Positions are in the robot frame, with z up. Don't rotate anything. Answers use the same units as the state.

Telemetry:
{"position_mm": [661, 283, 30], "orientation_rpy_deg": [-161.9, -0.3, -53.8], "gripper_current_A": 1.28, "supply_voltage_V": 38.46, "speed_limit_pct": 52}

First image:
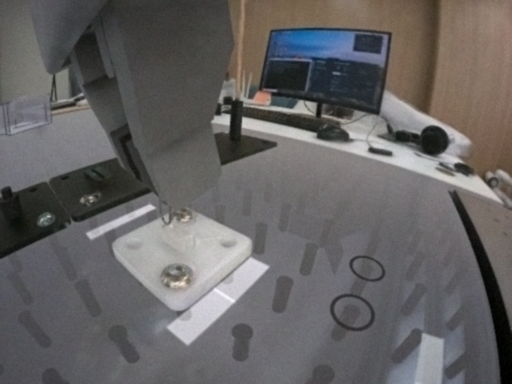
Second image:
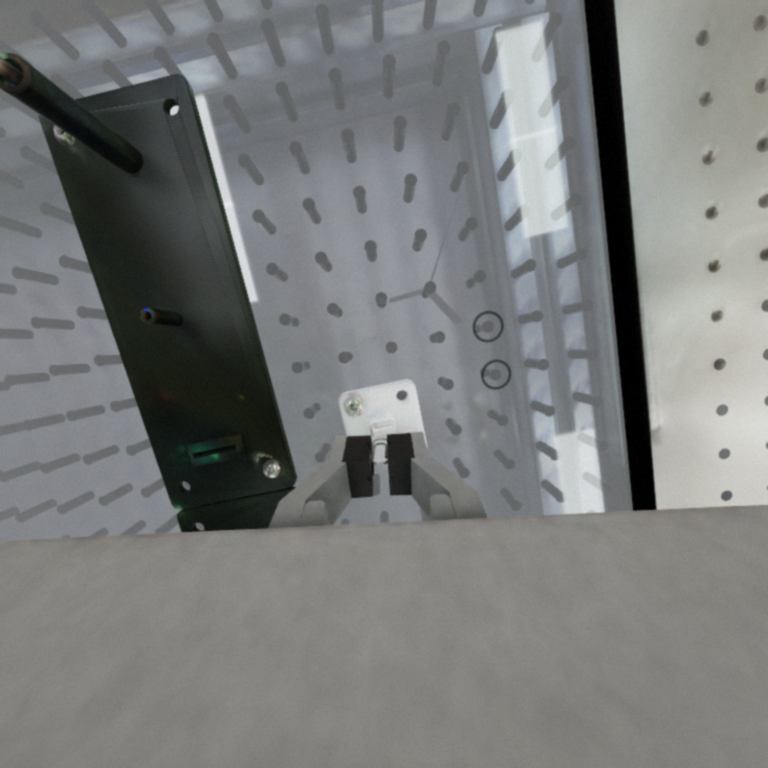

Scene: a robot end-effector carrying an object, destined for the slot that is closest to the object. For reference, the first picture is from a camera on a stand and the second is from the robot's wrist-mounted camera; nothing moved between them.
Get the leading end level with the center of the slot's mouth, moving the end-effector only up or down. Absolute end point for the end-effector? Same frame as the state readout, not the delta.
[661, 283, 27]
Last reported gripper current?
1.28 A
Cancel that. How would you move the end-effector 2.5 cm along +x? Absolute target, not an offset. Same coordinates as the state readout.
[686, 283, 30]
